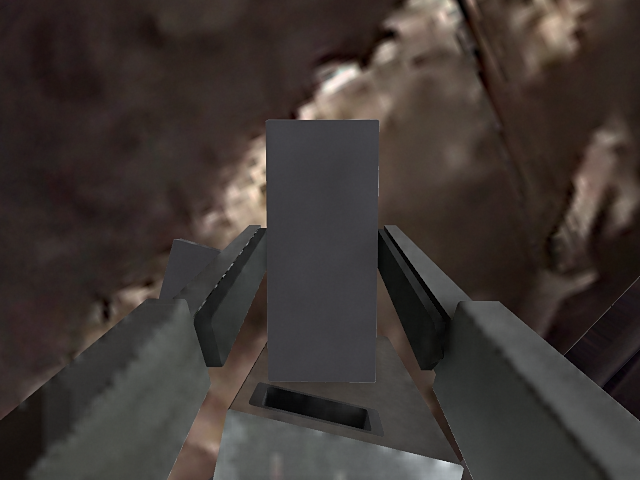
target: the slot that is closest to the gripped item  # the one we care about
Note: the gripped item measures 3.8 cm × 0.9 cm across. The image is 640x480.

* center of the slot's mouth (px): (316, 407)
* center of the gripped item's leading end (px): (321, 375)
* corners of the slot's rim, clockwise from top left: (268, 386), (367, 409), (372, 431), (260, 404)
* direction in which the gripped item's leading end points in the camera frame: [0.00, 1.00, 0.05]
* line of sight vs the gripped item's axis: 56°
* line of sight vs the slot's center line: 52°
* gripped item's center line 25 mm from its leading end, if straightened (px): (336, 309)
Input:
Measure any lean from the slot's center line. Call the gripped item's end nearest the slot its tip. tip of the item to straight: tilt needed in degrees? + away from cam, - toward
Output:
-3°
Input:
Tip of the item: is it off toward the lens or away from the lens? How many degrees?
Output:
Away from the lens, 3°
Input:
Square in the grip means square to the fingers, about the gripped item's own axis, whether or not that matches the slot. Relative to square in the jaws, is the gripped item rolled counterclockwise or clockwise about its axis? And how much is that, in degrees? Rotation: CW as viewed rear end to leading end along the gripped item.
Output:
0°
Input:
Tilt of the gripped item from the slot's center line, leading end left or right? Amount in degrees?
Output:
12° right
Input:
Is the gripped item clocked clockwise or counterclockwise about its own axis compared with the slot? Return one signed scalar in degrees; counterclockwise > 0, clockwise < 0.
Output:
+1
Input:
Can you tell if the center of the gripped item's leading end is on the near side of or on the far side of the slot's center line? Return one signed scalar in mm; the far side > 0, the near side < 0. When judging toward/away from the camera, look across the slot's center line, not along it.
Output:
+1.8
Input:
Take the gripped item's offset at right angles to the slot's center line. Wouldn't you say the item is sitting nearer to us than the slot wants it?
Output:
No
